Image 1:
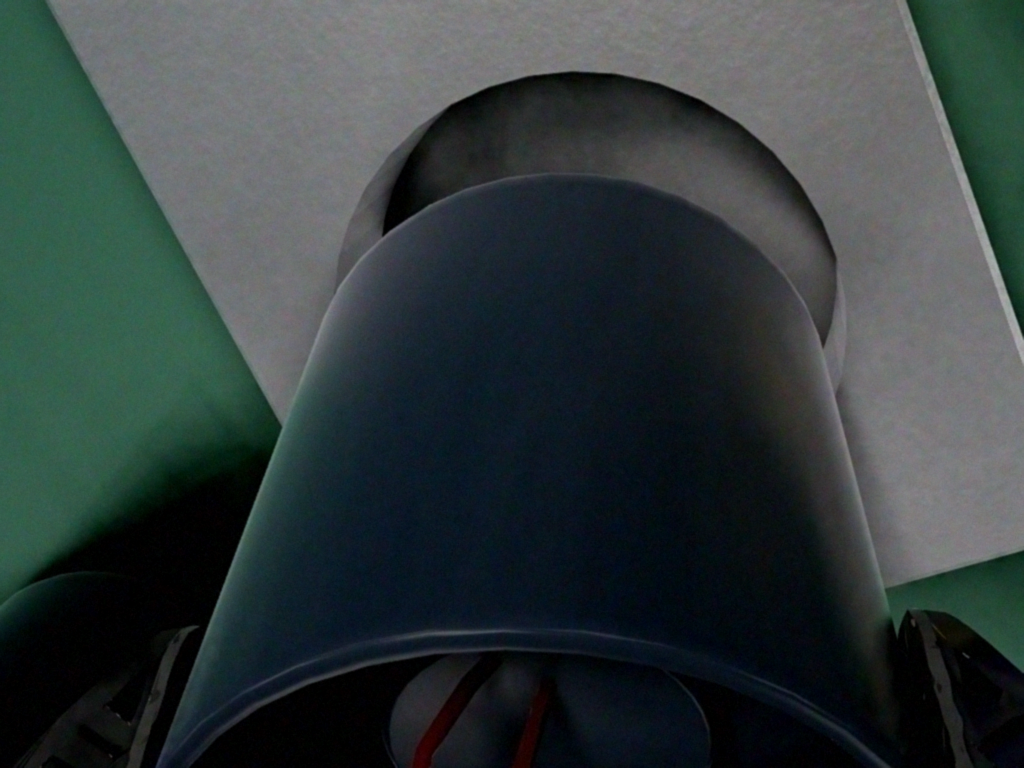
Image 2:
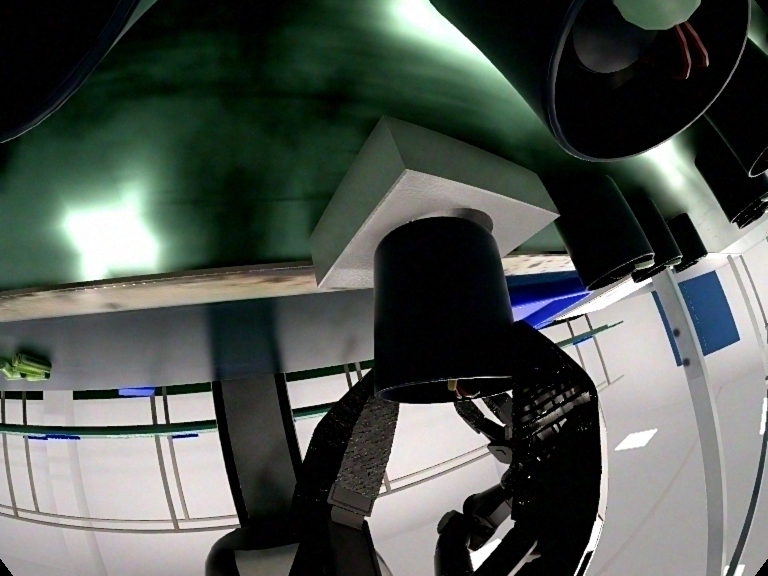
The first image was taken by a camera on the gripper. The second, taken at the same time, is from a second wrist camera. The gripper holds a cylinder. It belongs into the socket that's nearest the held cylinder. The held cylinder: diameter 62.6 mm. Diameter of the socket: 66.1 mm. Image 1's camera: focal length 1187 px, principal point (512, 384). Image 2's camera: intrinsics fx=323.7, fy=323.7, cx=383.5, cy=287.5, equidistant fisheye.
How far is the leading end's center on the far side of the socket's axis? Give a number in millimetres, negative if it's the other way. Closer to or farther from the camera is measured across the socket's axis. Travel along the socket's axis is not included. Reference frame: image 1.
+5

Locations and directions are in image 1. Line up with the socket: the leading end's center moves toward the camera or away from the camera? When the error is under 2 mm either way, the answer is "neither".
Toward

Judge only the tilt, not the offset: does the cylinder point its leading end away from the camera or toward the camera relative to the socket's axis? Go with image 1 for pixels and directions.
Toward

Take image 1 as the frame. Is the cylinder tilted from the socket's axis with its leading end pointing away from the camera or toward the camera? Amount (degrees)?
10° toward

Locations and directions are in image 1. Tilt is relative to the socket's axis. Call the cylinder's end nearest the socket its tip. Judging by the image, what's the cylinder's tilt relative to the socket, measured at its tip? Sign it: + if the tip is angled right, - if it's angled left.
-10°

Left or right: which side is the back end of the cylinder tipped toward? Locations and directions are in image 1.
Right
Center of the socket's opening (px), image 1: (580, 334)
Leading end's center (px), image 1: (566, 395)
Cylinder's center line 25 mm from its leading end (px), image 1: (559, 530)
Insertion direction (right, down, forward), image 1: [0.19, -0.38, 0.90]
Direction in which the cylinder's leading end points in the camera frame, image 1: [0.07, -0.58, 0.81]
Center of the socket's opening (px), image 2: (435, 246)
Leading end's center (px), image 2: (435, 254)
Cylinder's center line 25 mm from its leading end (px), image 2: (441, 299)
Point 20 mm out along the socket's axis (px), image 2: (446, 279)
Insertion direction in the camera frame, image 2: [-0.24, -0.90, 0.36]
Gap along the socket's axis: 7 mm
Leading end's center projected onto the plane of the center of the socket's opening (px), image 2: (431, 242)
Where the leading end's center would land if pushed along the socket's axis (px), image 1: (574, 373)

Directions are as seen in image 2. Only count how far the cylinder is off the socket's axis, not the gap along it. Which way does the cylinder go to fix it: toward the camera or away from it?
Away from the camera, 5 mm.
